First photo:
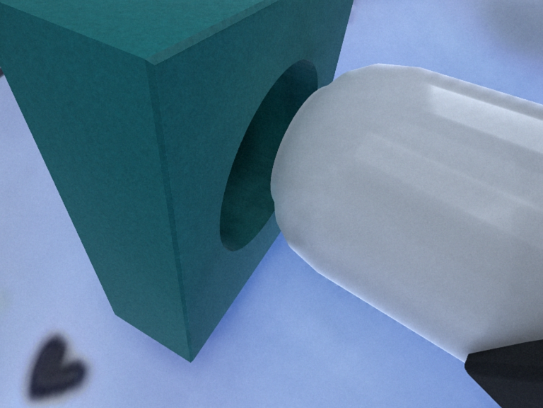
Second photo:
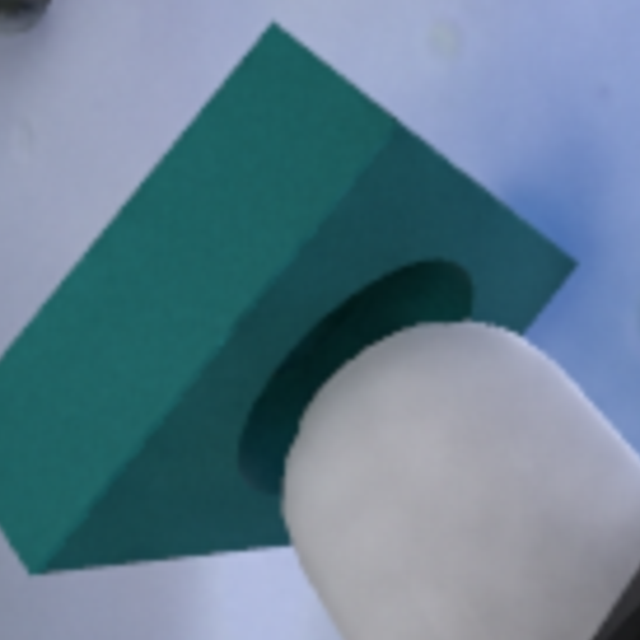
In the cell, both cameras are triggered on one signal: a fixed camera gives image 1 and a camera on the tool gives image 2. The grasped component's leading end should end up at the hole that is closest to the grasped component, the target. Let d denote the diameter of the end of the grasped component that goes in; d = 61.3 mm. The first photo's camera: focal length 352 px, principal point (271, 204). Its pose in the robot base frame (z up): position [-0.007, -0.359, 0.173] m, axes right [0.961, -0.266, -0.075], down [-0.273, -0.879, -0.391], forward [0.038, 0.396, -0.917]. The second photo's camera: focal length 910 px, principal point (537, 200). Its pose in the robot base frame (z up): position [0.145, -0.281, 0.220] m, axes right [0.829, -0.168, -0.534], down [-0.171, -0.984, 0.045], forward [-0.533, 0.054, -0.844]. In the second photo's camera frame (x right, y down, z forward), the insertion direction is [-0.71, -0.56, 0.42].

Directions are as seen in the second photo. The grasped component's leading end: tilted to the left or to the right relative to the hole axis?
Right
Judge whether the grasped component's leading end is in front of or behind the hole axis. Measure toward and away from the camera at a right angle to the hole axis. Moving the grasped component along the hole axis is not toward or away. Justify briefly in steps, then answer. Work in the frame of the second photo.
The second photo: leading end at (382, 390), hole at (366, 378)
The first photo: leading end at (306, 148), hole at (274, 161)
Let g be the gap along the axis, d the offset away from the second photo's camera, and s the offset to the right in the second photo
s ≈ 0.6 mm
In the second photo it looks 4.1 mm out along the axis: 0.9 g + 0.43 d = 4.1
In the first photo it looks -7.5 mm across the axis (down is positive): 0.9 d - 0.45 s = -7.5
Solving: g = 8.4 mm, d = -8.0 mm
=> In front
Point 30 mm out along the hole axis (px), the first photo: (362, 199)
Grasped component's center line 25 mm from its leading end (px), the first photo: (382, 183)
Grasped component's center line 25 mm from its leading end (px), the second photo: (451, 485)
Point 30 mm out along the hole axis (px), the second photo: (460, 472)
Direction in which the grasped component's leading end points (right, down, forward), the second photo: [-0.61, -0.64, 0.47]
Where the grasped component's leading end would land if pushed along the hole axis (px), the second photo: (356, 364)
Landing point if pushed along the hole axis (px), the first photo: (281, 138)
